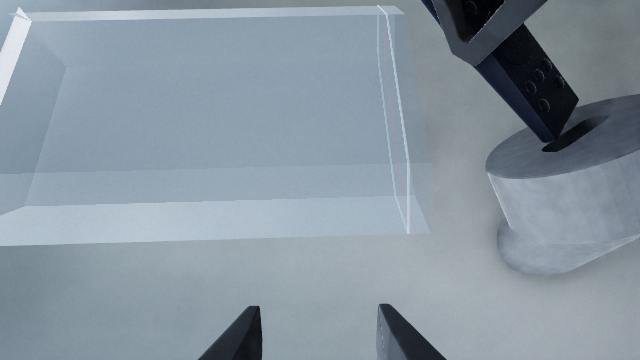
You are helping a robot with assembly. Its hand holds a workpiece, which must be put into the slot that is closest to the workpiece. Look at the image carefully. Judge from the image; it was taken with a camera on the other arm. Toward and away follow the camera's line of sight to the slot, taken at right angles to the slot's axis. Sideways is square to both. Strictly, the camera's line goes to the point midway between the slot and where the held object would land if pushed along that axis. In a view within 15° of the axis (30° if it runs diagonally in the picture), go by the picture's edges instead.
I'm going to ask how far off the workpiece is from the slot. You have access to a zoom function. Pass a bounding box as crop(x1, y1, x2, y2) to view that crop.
crop(400, 0, 640, 240)
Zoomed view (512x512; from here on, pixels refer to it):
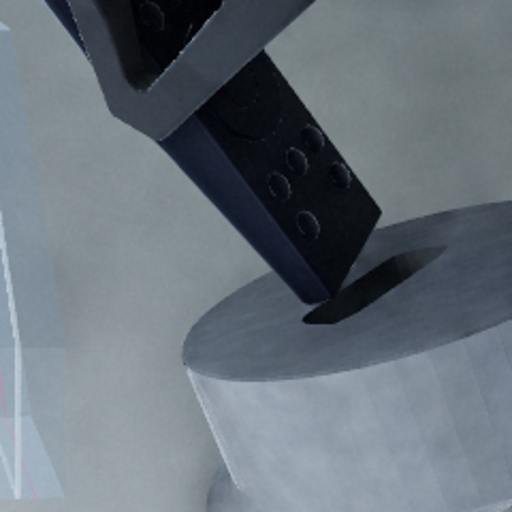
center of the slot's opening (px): (372, 285)
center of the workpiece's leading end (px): (343, 261)
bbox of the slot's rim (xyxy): [302, 245, 445, 324]
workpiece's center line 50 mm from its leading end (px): (216, 95)
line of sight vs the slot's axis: 71 degrees
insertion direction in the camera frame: [0.45, 0.87, 0.20]
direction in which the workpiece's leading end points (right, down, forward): [0.65, 0.75, 0.11]
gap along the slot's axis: 8.0 mm
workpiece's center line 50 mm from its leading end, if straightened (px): (269, 62)
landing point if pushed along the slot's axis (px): (354, 291)
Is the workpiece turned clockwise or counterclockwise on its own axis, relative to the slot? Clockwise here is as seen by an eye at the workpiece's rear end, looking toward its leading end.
counterclockwise
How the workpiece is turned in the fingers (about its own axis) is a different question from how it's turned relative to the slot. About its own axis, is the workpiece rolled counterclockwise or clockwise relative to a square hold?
counterclockwise
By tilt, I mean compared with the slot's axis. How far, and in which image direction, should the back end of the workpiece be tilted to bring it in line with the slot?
14° to the right
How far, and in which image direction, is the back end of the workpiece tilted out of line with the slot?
14° to the left
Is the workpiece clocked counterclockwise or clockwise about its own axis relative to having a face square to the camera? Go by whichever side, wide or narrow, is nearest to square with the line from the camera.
clockwise
